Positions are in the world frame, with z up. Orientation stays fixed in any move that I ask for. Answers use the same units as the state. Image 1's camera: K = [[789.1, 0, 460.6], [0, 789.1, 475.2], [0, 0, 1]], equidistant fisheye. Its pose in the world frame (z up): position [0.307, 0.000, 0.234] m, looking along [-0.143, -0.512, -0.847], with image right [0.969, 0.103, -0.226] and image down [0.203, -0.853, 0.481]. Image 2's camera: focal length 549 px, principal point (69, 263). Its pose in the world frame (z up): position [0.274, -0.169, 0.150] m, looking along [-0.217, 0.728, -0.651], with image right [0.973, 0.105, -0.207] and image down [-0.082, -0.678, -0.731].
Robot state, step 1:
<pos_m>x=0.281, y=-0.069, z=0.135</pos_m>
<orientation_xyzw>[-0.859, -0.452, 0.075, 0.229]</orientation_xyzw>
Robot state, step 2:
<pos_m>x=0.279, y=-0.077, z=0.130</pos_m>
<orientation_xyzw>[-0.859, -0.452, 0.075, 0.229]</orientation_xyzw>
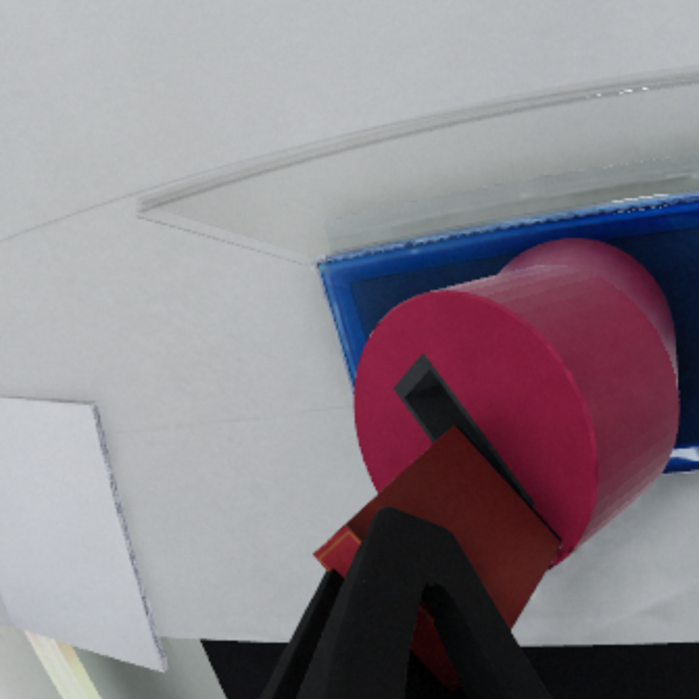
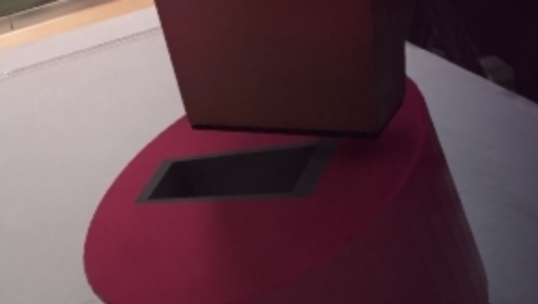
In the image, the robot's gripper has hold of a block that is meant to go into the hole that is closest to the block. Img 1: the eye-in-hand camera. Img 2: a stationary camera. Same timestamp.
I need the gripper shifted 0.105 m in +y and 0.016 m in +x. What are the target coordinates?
x=0.295, y=0.028, z=0.130
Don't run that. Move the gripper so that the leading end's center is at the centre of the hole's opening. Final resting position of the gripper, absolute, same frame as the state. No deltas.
x=0.269, y=-0.074, z=0.118
